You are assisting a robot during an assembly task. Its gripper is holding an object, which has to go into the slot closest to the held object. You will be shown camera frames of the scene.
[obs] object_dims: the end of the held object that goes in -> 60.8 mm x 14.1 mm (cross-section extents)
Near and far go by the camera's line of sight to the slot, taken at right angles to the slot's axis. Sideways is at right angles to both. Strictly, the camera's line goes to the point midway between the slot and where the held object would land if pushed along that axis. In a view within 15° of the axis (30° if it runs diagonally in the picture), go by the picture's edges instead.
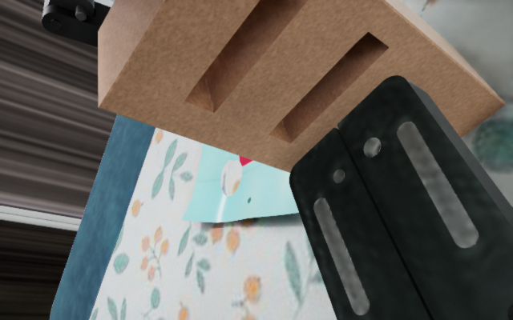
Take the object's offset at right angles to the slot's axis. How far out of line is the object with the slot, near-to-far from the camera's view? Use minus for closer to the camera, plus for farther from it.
-2.6 mm

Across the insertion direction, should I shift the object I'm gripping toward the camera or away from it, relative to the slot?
I should shift it away from the camera.

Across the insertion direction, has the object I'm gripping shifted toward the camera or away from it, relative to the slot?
It has shifted toward the camera.
